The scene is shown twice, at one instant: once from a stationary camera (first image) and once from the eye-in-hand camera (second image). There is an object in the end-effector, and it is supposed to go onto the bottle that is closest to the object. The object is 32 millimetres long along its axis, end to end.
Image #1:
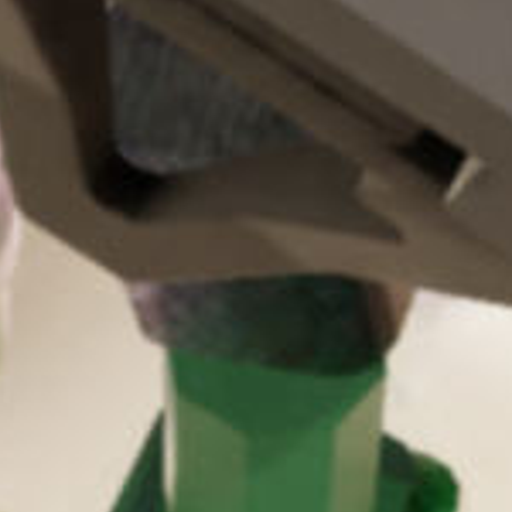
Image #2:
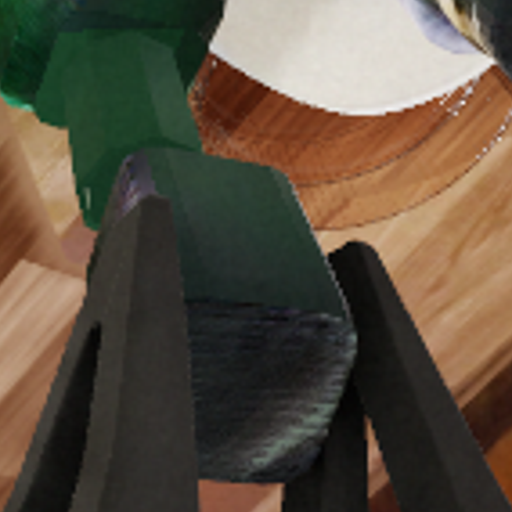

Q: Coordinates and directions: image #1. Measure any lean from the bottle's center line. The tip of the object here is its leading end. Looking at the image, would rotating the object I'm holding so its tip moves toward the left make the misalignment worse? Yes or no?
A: No
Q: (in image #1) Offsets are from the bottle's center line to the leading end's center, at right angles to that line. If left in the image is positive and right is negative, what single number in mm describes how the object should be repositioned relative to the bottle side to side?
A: +1.3 mm
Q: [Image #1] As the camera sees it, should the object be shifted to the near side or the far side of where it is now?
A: the near side
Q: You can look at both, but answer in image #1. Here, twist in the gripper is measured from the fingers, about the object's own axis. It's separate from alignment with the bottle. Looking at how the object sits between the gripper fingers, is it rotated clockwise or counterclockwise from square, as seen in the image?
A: Counterclockwise
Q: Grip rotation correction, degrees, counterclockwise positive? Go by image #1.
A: -4.7°
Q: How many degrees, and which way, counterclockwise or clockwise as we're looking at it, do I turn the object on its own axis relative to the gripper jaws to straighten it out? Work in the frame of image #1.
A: 4.7 degrees clockwise
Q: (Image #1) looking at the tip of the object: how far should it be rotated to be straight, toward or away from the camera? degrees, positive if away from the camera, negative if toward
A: -2.4°
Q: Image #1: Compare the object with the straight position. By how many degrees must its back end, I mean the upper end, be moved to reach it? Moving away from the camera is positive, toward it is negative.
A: +2.4°
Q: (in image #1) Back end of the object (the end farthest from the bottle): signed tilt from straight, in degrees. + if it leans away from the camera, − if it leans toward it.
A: -2.4°
